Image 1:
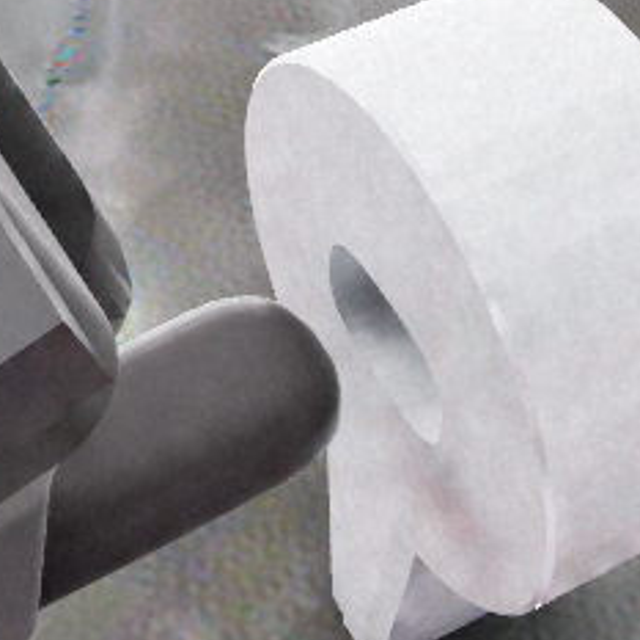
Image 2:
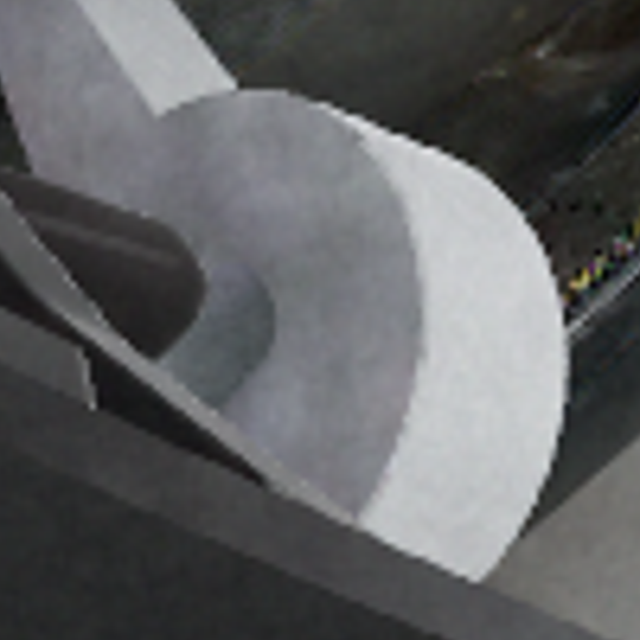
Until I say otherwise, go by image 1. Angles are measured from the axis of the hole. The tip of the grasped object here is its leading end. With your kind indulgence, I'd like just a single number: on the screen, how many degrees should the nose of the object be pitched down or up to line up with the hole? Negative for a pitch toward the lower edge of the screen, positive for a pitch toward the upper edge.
-3.2°
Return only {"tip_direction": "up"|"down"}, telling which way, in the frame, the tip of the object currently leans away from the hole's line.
{"tip_direction": "up"}
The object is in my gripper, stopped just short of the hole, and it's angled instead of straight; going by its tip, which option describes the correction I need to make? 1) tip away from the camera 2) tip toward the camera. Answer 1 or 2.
1
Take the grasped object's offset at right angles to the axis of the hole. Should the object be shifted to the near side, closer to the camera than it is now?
Yes
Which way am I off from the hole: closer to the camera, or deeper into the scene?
Deeper into the scene.
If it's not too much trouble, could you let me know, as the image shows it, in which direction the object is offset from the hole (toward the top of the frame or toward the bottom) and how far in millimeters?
Toward the top of the frame, 1.7 mm
